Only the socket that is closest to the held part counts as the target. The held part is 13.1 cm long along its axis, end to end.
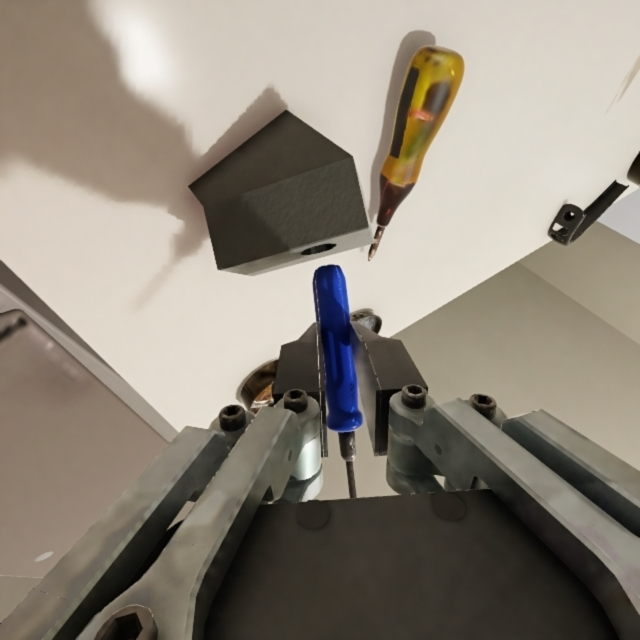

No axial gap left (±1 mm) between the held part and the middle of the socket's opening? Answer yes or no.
no
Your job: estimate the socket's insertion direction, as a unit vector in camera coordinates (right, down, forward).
[-0.22, -0.98, 0.00]
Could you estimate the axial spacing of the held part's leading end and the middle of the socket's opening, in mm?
8 mm
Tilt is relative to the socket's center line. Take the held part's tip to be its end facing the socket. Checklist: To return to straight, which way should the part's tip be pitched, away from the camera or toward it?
The tip should be pitched 6° toward the camera.
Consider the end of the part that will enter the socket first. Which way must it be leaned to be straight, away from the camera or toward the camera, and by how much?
Toward the camera, 6°
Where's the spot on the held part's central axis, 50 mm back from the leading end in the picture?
(340, 386)
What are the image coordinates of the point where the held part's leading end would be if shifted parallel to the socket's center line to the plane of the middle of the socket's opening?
(323, 247)
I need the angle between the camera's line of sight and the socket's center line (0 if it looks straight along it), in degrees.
78°
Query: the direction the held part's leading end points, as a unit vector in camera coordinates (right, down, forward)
[-0.11, -0.99, 0.10]
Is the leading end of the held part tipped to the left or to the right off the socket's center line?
right
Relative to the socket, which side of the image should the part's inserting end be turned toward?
Left
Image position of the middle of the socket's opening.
(318, 249)
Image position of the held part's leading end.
(327, 266)
